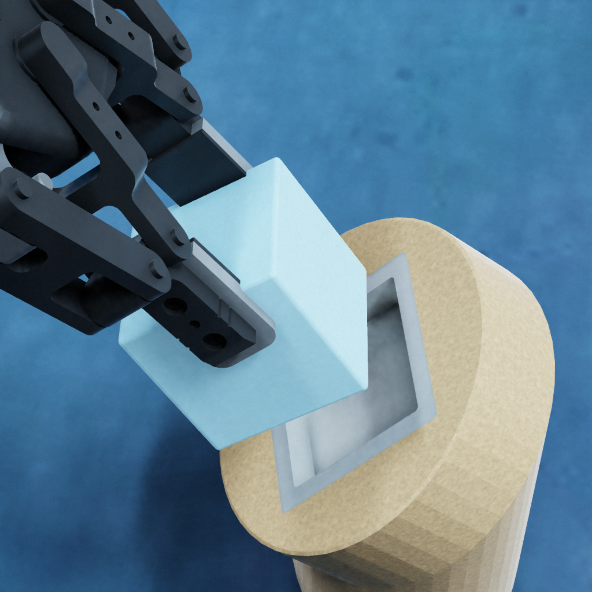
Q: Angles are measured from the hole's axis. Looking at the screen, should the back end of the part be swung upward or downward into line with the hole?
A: downward
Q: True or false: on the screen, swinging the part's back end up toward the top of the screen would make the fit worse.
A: True
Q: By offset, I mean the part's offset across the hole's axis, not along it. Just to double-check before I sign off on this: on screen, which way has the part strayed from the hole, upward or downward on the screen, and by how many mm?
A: Downward, 1.4 mm
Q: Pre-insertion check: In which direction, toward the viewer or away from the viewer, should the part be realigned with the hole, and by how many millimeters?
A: Away from the viewer, 15.3 mm
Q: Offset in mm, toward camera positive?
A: 15.3 mm
